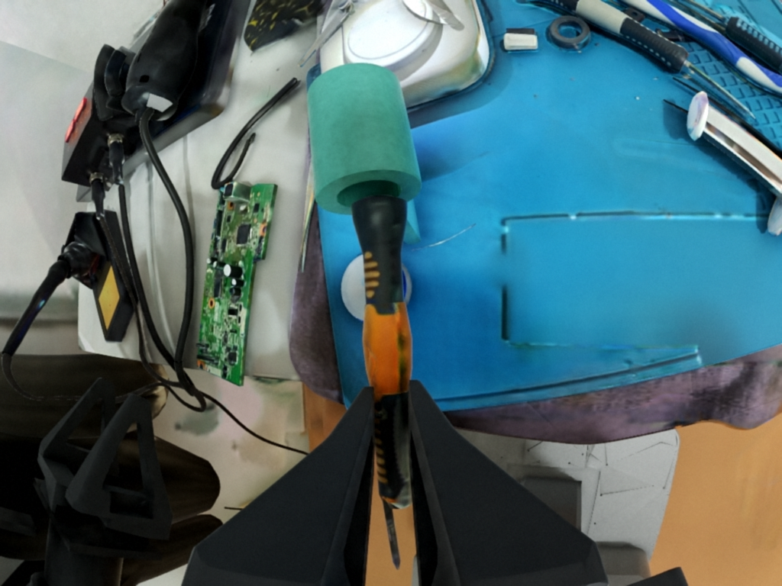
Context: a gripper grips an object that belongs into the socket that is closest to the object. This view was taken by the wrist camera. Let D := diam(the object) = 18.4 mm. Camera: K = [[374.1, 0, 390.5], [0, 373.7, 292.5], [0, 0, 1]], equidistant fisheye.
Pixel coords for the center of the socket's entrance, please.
[369, 195]

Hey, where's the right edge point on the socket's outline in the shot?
[401, 190]

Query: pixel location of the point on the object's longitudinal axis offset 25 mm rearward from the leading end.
[383, 276]

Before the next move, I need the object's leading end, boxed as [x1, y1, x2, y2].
[353, 191, 404, 206]

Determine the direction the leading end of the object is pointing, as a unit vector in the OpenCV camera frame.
[-0.06, -1.00, 0.04]

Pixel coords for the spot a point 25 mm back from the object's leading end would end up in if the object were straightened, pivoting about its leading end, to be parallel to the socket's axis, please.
[390, 274]

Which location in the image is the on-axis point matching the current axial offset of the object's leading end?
[369, 198]

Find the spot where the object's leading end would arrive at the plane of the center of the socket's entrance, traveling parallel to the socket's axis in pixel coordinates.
[378, 195]

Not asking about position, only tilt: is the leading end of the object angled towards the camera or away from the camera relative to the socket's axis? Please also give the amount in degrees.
6° towards

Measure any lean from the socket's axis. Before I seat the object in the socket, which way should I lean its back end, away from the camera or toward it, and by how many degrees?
Toward the camera, by 6 degrees.

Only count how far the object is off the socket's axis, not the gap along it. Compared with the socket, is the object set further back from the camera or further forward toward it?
Further back

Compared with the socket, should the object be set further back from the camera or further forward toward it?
Further forward

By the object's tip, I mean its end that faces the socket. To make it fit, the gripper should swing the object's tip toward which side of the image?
Left

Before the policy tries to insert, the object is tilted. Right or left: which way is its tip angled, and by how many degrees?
Right, 5 degrees

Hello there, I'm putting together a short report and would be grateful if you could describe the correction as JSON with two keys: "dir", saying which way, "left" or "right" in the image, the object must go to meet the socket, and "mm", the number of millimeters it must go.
{"dir": "left", "mm": 2.9}

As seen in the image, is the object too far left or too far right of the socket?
Too far right

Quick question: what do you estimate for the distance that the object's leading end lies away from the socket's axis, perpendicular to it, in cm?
0.33
